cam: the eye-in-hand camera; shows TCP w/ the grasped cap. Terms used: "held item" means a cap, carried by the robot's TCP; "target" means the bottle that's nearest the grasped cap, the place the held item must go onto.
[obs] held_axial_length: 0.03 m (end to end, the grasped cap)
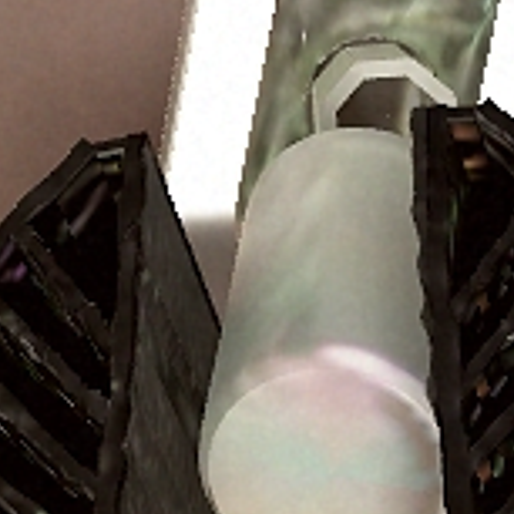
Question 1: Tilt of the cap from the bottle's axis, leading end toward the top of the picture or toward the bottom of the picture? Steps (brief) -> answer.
Leading end at [359, 231]
30 mm back along its center line: [330, 475]
If it were straight, that would be at [382, 298]
The difference has a component of 184.3 px toward the bottom of the picture
At about 17.15 px/mm, that's 184.3 / 17.15 = 10.7 mm
Its back end leans asin(10.7 / 30) = 21° that way, so its leading end points toward the top of the picture
So: Up

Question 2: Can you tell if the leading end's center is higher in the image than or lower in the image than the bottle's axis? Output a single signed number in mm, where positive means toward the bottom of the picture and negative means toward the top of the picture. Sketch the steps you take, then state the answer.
Leading end at [359, 231], bottle at [389, 128]
Gap along the axis ≈ 30.7 mm
Pushed straight on, it lands at [343, 184]
Its miss has a component of 56.4 px toward the bottom of the picture
Scale that way ≈ 11.96 px/mm
Offset = 56.4 / 11.96 = 4.7 mm
So: 4.7

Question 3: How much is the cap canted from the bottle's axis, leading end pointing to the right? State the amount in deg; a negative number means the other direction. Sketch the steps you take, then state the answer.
Leading end at [359, 231]
30 mm back along its center line: [330, 475]
If it were straight, that would be at [382, 298]
The difference has a component of 49.9 px to the left
At about 17.27 px/mm, that's 49.9 / 17.27 = 2.9 mm
Its back end leans asin(2.9 / 30) = 6° that way, so its leading end points to the right
So: 6
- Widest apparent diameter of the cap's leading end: 231 px
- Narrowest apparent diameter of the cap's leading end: 202 px
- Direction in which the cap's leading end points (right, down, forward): [0.10, -0.39, 0.91]
